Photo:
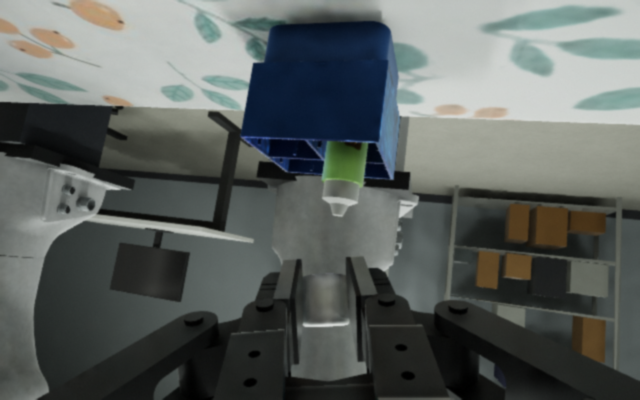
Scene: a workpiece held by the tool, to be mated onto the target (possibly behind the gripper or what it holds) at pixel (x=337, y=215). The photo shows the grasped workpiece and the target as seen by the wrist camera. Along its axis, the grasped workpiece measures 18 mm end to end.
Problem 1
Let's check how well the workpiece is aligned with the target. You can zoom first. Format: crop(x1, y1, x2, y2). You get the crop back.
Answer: crop(230, 160, 440, 370)
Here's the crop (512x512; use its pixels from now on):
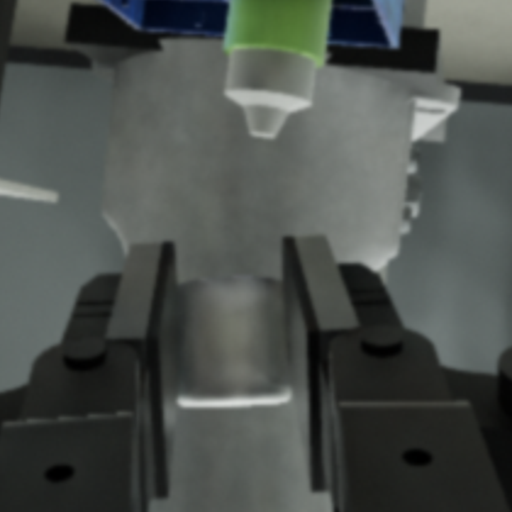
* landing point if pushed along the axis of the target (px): (250, 127)
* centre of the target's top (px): (262, 135)
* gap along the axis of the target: 26.0 mm
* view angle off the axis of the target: 83°
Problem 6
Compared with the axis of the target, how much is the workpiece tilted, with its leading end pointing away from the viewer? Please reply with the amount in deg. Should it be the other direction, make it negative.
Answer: 10
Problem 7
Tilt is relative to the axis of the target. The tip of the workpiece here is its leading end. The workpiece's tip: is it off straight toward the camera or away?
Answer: Away, by 10°.
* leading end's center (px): (229, 285)
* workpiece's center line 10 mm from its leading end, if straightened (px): (220, 348)
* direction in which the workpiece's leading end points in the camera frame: [-0.04, -0.94, 0.33]
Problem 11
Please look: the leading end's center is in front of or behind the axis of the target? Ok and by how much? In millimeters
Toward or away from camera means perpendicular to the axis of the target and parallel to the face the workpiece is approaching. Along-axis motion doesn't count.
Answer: Hard to tell from this view: probably between 20.0 mm in front and 6.0 mm in front. I'd look again from closer, or from another side.
